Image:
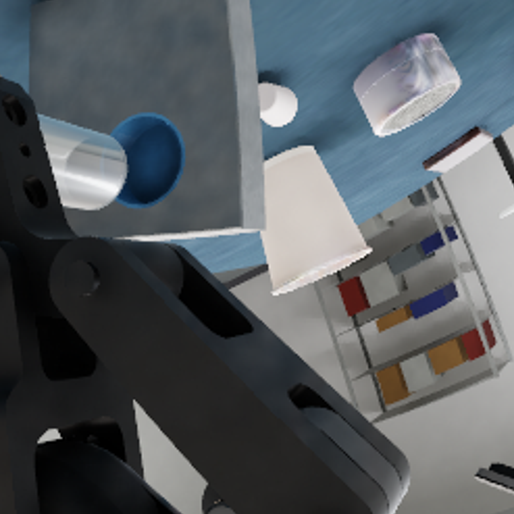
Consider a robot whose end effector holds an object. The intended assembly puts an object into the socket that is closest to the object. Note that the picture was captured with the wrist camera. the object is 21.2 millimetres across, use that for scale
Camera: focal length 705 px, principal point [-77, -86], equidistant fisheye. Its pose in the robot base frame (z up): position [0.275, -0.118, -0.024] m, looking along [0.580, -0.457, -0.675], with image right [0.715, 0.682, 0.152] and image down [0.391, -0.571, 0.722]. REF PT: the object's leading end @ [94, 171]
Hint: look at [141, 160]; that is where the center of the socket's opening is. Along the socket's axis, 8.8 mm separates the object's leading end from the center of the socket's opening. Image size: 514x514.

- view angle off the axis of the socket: 30°
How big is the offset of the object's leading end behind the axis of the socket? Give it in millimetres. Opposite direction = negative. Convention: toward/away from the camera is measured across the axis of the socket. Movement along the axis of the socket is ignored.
8.3
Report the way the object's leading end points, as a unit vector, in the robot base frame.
[1.00, 0.00, 0.00]
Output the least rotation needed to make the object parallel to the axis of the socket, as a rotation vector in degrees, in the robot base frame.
[0, 0, 0]
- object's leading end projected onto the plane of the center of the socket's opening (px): [111, 175]
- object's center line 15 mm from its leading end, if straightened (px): [62, 164]
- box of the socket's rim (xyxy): [103, 116, 181, 204]
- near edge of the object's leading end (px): [126, 179]
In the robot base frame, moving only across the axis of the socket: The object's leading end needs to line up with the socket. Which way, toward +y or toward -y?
+y
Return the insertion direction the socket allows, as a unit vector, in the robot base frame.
[1.00, 0.00, 0.00]
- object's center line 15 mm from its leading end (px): [62, 164]
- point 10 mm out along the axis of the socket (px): [123, 155]
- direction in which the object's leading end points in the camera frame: [0.71, 0.39, 0.58]
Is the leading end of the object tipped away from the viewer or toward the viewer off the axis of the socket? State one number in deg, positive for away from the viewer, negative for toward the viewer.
0
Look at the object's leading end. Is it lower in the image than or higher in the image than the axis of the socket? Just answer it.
lower
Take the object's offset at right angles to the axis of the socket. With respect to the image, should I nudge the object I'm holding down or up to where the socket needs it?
up
